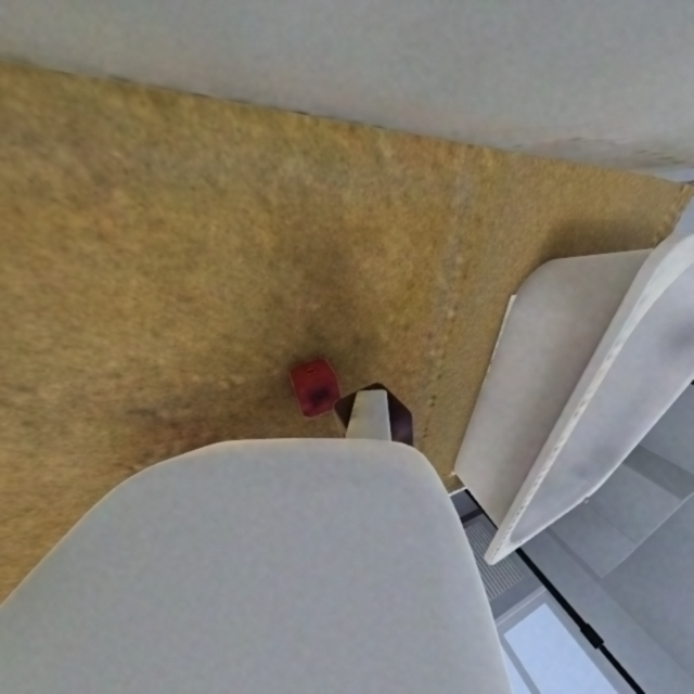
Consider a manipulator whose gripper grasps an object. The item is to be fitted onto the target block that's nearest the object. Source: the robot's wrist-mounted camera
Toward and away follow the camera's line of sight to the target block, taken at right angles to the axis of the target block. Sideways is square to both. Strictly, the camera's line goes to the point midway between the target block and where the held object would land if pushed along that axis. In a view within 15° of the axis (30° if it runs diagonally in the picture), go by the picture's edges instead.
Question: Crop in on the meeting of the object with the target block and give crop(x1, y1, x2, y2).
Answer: crop(260, 320, 400, 460)
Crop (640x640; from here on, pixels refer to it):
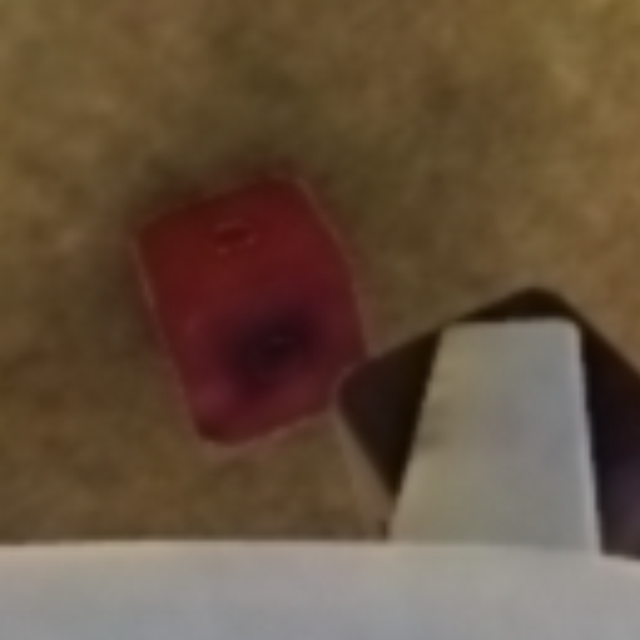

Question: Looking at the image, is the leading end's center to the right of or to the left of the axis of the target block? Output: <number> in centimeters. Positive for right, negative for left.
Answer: 2.0

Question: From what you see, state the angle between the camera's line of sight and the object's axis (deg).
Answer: 48

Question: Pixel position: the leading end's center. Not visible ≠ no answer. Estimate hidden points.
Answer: (453, 409)

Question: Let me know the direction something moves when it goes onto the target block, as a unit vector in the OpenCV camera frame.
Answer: [-0.37, -0.42, 0.83]

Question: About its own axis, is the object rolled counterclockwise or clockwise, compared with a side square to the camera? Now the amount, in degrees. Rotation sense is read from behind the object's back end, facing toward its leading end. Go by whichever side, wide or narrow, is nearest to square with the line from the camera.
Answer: 19 deg clockwise

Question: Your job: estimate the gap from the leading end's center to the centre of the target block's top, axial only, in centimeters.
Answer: 3.1

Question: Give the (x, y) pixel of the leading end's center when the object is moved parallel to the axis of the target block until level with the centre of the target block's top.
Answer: (378, 293)

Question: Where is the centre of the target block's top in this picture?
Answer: (277, 361)

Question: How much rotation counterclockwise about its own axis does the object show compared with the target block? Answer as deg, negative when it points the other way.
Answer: 1

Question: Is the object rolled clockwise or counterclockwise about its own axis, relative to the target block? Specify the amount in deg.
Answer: 1 deg counterclockwise

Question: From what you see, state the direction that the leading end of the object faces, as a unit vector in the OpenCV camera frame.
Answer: [-0.42, -0.40, 0.82]

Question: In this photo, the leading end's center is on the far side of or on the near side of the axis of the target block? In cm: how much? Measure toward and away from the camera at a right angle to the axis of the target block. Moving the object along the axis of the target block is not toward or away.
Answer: 0.2 cm to the near side
